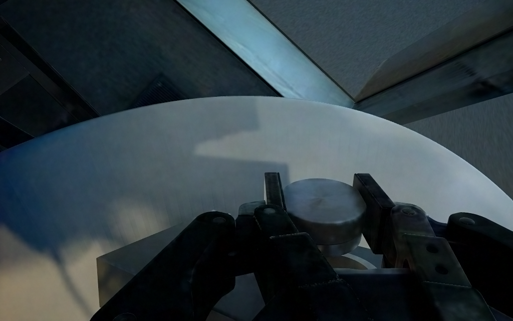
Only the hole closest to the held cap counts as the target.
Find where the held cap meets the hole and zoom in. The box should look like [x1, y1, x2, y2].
[220, 121, 420, 321]
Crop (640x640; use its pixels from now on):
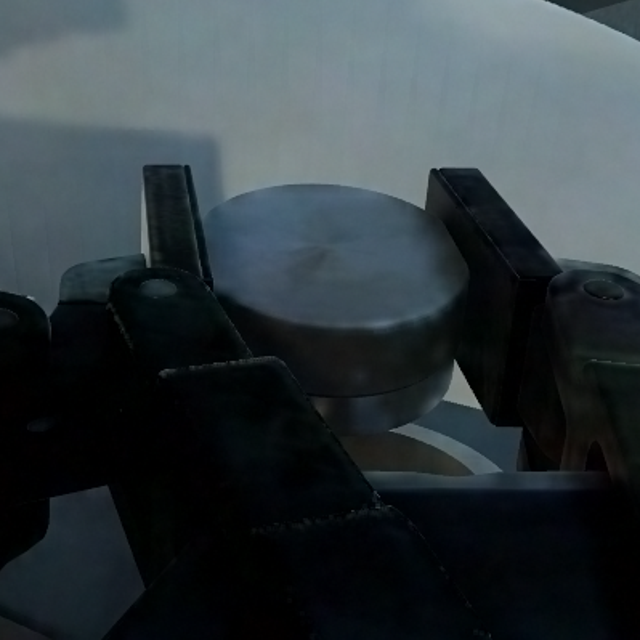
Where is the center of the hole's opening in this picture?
(350, 481)
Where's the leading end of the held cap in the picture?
(319, 350)
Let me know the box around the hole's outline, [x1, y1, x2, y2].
[216, 422, 490, 557]
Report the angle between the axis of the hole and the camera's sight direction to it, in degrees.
62 degrees
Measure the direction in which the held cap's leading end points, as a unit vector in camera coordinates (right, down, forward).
[0.02, 0.91, 0.42]
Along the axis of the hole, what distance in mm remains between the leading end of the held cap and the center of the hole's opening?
22 mm
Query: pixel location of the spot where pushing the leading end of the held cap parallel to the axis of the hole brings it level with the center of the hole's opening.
(311, 487)
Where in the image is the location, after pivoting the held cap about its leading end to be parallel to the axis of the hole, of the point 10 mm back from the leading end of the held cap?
(323, 285)
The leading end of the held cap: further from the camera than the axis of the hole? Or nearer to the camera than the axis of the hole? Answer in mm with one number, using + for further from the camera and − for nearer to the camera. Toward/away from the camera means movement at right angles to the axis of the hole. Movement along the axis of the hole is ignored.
-3
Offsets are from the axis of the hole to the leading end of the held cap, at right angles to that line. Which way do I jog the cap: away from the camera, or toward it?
away
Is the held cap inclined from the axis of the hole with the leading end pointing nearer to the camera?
No
